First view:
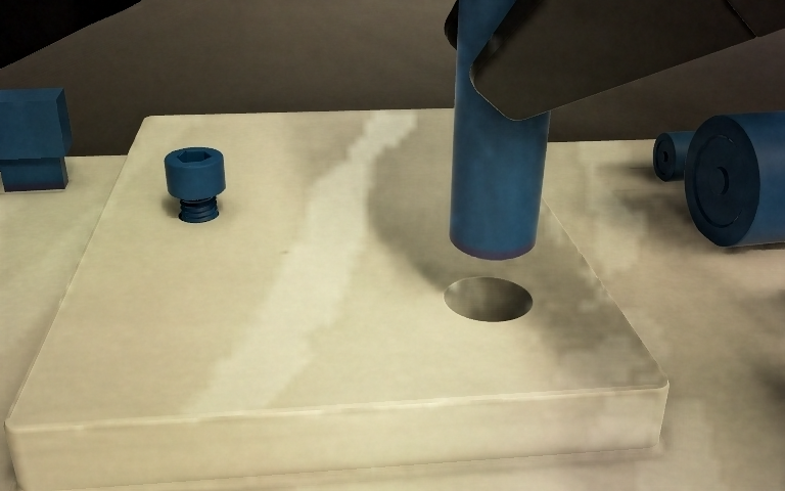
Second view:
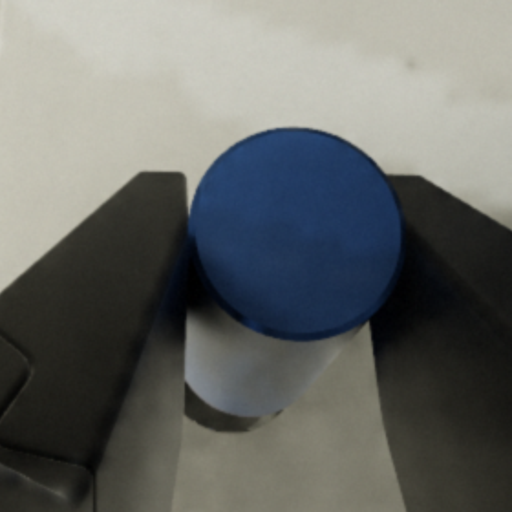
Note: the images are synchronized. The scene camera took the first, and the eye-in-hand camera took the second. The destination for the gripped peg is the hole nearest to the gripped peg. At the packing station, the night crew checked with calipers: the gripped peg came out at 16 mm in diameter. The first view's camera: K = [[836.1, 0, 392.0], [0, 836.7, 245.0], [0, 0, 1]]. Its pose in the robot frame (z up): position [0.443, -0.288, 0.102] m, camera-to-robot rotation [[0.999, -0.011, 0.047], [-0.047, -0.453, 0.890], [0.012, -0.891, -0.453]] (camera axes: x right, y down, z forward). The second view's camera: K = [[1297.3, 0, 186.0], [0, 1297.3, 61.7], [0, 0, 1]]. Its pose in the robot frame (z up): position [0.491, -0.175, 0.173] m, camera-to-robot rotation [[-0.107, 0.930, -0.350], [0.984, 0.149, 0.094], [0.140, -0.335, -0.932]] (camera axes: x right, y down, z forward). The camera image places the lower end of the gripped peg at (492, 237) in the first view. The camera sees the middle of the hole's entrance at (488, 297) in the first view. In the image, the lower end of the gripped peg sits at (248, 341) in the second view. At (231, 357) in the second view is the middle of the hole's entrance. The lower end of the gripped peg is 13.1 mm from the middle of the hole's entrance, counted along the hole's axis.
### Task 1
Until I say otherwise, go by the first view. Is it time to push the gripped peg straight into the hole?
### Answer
Not yet. Tilt the gripped peg's tail end 7° further from the camera, pivoting on its leading end. Then push it straight in.
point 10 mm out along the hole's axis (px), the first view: (491, 251)
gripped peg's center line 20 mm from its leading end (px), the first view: (499, 139)
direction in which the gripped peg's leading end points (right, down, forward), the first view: [0.00, 0.83, 0.55]
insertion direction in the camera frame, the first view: [-0.01, 0.89, 0.45]
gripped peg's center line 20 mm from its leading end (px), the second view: (264, 305)
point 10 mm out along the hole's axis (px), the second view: (246, 346)
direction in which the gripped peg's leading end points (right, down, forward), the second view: [-0.03, 0.37, 0.93]
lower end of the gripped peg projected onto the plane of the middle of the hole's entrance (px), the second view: (227, 356)
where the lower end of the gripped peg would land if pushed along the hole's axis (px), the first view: (487, 298)
